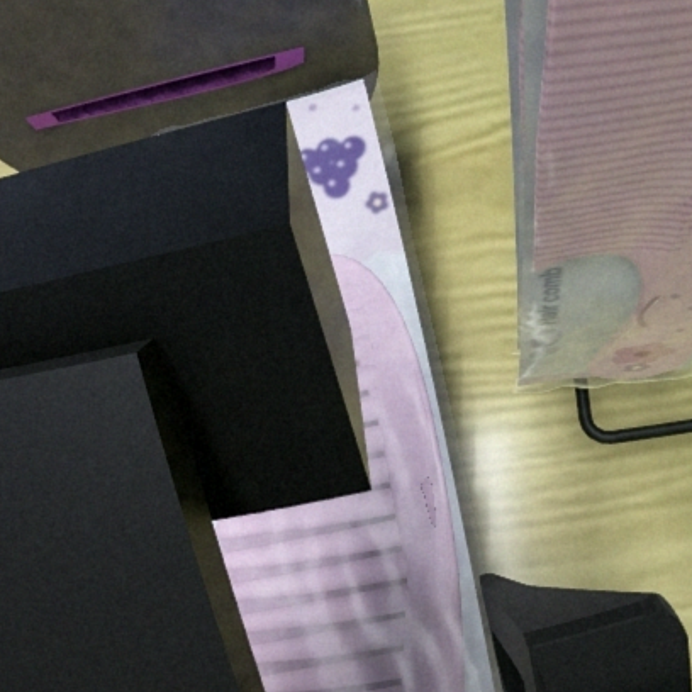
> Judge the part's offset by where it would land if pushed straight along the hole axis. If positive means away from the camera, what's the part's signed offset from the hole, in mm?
-5.4 mm
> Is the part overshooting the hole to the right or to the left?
right
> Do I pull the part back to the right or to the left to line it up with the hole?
left
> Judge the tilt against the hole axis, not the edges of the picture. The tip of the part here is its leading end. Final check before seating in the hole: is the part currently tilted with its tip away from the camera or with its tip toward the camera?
It is tilted with its tip 3° toward the camera.
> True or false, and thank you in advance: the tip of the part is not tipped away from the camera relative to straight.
True
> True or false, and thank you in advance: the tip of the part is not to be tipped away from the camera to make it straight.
False
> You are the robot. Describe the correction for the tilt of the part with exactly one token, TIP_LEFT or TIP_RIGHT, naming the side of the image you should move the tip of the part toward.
TIP_RIGHT
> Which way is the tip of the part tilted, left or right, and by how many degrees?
Left, 3 degrees
